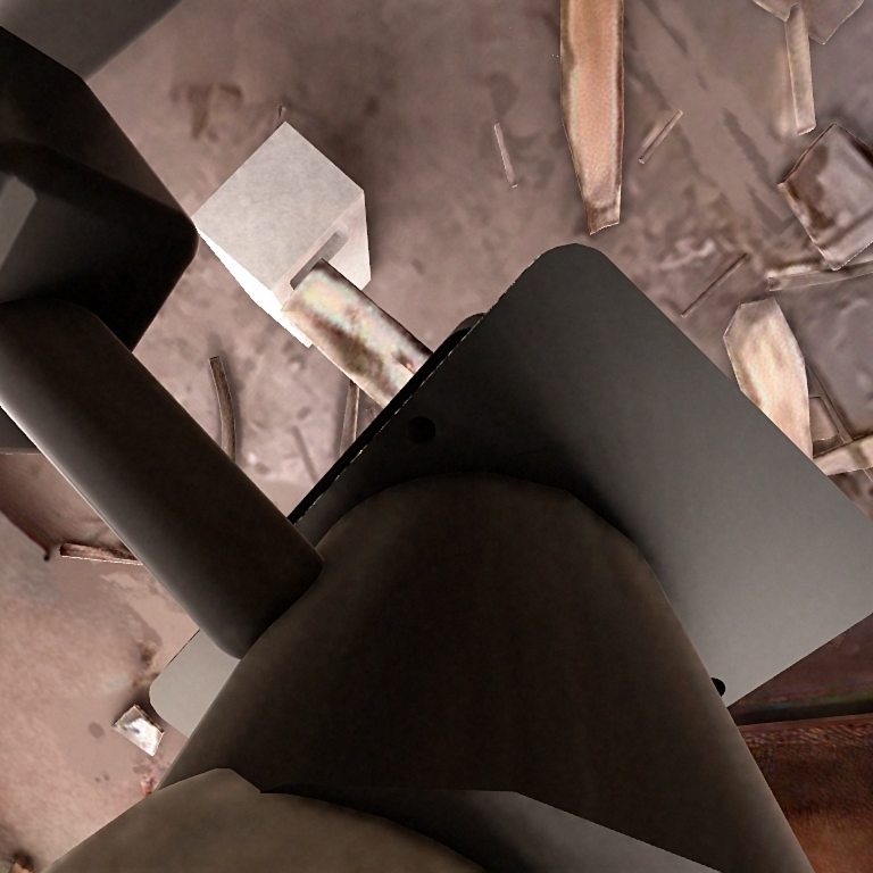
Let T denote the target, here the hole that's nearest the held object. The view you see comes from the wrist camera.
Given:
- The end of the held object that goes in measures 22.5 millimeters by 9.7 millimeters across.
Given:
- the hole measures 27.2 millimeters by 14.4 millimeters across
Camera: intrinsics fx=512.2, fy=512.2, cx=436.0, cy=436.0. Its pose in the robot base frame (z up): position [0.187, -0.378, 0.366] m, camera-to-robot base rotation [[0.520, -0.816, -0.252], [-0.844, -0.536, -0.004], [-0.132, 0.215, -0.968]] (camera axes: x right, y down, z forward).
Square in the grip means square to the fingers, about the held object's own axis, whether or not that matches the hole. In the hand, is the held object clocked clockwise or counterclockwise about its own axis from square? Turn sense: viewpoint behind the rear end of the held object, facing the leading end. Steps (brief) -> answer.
Across its leading end, its midline runs from (277, 311) to (322, 259)
Square in the fingers, that would run from (281, 311) to (319, 257)
So it's rolled about 19° clockwise
So: clockwise
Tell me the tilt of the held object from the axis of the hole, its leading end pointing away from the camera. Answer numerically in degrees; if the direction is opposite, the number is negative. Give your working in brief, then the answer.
If it were straight, the held object would be seen about 71° from end-on
It's seen about 74° from end-on
Its rear end leans 74 - 71 = 3° farther from the camera, so its leading end points closer to the camera
So: -3
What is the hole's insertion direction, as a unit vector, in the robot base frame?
[0.15, 0.99, 0.00]
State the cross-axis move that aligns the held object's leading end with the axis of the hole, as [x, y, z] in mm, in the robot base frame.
[8.4, -1.3, -12.9]
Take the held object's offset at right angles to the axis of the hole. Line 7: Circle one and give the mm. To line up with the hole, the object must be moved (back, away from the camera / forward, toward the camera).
Back, away from the camera, 11.3 mm
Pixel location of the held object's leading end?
(300, 285)
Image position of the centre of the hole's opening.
(320, 259)
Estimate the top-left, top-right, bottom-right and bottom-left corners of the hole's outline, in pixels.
(346, 220), (349, 239), (296, 296), (288, 281)
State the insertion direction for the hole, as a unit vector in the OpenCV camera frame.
[-0.75, -0.66, -0.04]
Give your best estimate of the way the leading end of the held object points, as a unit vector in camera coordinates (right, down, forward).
[-0.76, -0.65, -0.09]
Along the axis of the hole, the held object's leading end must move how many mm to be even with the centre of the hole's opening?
4.0 mm
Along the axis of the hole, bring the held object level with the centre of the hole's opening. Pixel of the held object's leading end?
(290, 276)
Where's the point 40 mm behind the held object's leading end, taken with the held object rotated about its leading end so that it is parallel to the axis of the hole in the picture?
(397, 370)
